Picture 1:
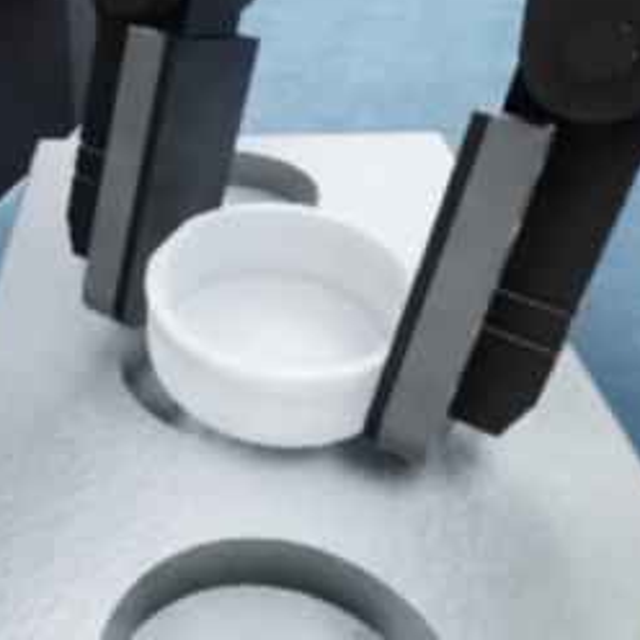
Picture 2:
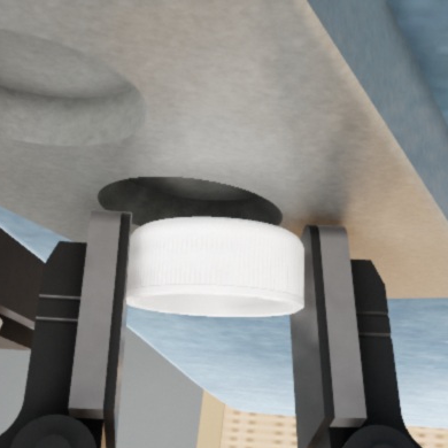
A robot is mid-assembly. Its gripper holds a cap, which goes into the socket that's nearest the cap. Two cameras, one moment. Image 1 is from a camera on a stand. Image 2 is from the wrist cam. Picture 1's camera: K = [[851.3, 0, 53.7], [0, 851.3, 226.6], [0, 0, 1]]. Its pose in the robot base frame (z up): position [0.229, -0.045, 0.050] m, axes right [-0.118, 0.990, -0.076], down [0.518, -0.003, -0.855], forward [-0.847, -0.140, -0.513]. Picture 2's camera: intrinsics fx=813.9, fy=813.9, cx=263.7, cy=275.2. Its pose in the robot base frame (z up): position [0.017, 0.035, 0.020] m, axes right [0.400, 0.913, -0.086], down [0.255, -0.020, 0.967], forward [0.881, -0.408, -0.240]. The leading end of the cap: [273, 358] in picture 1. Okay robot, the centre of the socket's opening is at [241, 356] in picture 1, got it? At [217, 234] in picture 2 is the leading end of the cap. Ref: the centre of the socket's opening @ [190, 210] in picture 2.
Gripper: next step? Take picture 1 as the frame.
Swing the cap's back end 5° away from the viewer, pivoting on its leading end. Shift the cap 4.1 mm to the left and 3.8 mm away from the viewer. Then guide it straight in.
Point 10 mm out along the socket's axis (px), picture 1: [244, 295]
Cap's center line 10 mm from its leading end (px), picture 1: [279, 299]
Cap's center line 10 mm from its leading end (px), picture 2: [214, 288]
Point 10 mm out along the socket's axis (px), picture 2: [184, 263]
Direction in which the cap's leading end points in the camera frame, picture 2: [0.03, -0.99, 0.17]
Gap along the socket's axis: 3.3 mm
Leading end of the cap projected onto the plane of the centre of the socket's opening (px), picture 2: [219, 216]
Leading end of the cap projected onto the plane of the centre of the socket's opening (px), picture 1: [271, 377]
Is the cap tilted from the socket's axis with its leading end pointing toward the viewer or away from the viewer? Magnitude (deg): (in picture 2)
Toward, 4°
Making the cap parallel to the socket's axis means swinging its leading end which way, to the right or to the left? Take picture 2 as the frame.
Right
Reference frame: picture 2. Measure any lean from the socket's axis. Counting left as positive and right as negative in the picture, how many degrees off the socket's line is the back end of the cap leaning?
-3°
